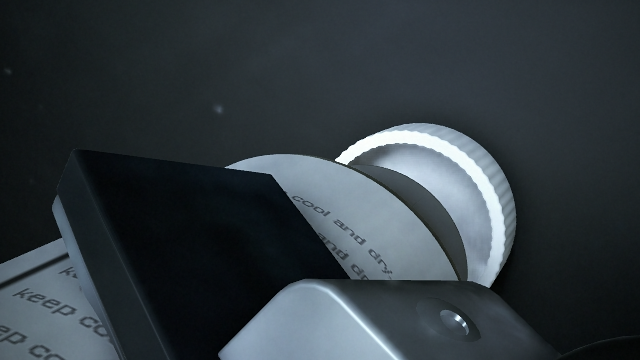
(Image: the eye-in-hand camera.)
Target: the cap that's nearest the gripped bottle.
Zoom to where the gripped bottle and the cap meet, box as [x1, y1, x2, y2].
[200, 30, 530, 360]
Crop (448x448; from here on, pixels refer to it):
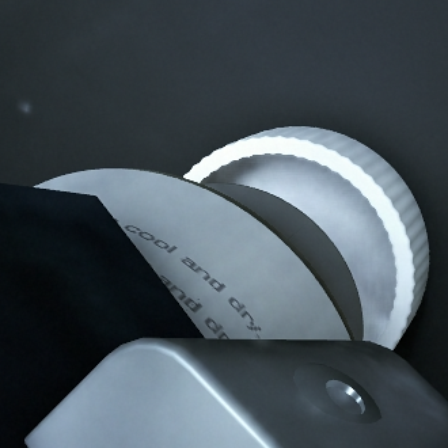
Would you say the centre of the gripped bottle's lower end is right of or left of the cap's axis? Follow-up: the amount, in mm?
0.0 mm
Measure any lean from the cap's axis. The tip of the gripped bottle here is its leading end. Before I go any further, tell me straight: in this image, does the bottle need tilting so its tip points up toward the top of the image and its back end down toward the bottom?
No
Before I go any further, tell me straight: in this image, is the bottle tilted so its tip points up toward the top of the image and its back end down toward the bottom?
Yes
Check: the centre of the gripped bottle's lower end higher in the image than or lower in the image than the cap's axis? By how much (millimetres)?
lower, 0.7 mm
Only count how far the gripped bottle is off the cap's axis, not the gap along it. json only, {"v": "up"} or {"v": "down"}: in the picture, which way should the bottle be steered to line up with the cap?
{"v": "up"}
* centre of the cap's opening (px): (277, 270)
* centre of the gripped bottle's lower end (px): (230, 314)
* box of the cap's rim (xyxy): [167, 153, 396, 384]
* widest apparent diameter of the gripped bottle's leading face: 272 px
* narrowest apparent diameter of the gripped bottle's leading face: 233 px
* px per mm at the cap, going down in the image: 6.6
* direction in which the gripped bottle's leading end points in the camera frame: [0.42, -0.24, 0.87]
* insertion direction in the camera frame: [0.39, -0.18, 0.90]
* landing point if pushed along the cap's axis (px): (277, 275)
